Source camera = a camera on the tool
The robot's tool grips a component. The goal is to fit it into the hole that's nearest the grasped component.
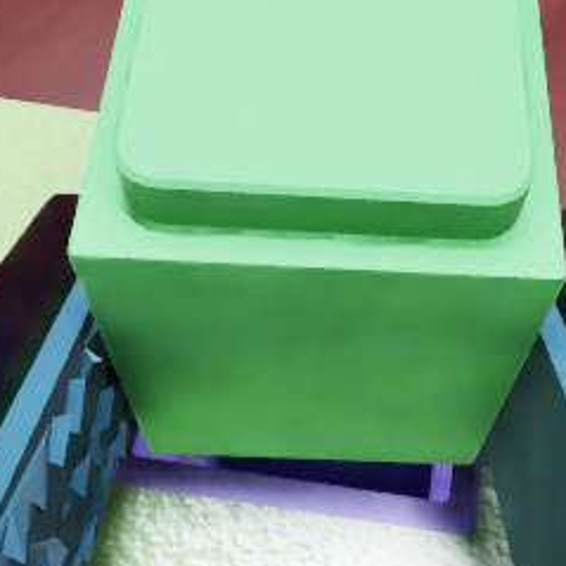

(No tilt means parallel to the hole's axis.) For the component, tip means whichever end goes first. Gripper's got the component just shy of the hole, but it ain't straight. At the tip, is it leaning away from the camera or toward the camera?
Toward
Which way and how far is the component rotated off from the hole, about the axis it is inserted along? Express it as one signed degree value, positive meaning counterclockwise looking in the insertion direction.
+6°
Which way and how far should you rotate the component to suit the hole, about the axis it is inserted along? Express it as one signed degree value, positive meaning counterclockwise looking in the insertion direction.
-6°
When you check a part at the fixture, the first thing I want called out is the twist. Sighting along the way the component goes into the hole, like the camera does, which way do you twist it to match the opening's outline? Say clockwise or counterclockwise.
clockwise
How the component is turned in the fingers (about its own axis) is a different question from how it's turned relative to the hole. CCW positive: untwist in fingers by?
+2°
